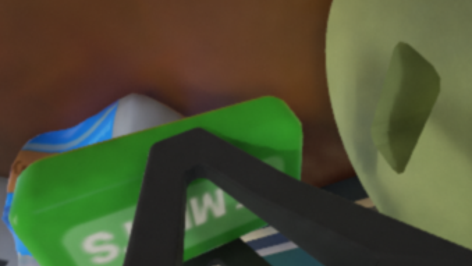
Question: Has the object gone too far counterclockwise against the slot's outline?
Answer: Yes

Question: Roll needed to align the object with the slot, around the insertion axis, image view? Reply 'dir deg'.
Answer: cw 7

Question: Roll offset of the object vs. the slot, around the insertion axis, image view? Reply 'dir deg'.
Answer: ccw 7

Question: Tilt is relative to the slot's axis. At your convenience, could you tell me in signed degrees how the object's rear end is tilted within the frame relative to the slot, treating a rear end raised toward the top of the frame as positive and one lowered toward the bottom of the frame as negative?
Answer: -2°

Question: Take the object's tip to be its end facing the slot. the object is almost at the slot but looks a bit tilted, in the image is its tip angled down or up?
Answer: its tip is angled up.

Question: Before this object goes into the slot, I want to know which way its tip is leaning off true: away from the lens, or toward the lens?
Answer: Away from the lens

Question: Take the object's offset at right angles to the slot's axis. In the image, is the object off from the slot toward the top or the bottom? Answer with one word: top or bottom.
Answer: bottom

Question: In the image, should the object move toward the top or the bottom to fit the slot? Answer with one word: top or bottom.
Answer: top

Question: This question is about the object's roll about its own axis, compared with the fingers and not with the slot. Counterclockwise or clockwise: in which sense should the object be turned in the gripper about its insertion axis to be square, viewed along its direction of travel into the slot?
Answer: Clockwise

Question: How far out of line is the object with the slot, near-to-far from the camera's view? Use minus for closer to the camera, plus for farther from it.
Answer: +21 mm

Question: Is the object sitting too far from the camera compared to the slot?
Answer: Yes

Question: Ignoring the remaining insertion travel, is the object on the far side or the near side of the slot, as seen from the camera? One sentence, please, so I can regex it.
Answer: It is on the far side.
